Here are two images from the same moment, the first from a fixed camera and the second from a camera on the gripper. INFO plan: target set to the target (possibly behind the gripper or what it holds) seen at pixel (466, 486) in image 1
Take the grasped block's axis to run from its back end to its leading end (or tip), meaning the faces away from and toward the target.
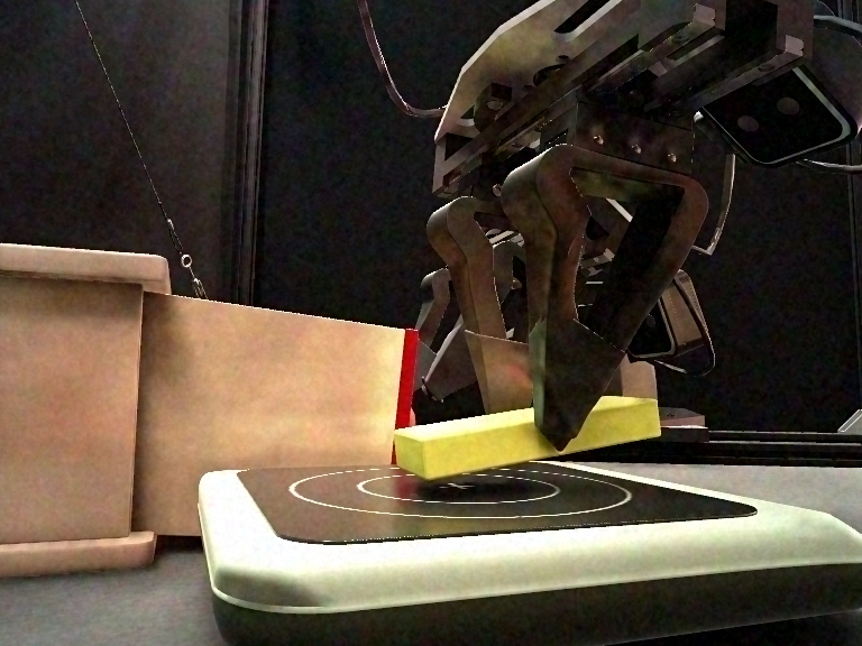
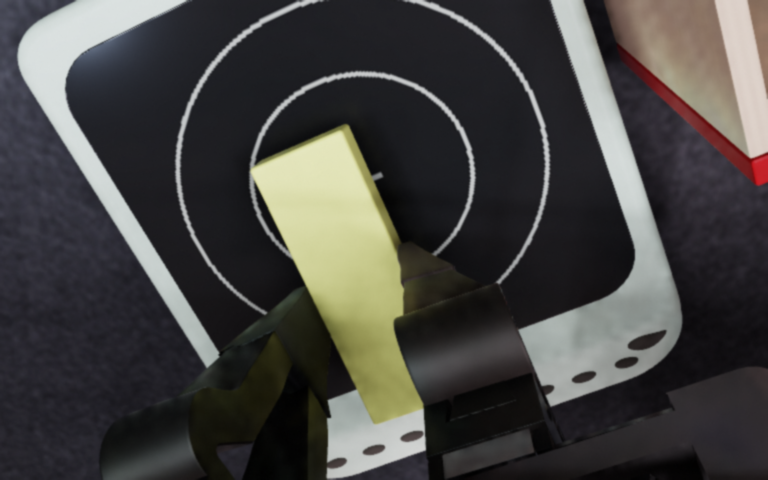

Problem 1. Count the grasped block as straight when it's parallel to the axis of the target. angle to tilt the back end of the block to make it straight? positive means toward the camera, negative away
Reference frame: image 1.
-5°

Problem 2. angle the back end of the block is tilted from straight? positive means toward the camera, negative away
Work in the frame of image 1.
+5°

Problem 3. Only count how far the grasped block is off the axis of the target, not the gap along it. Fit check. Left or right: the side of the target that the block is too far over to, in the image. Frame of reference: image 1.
Right

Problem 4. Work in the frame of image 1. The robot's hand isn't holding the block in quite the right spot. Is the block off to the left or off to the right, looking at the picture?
It's off to the right.

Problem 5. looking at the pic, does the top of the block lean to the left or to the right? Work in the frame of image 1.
left

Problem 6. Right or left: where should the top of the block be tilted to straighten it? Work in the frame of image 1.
right
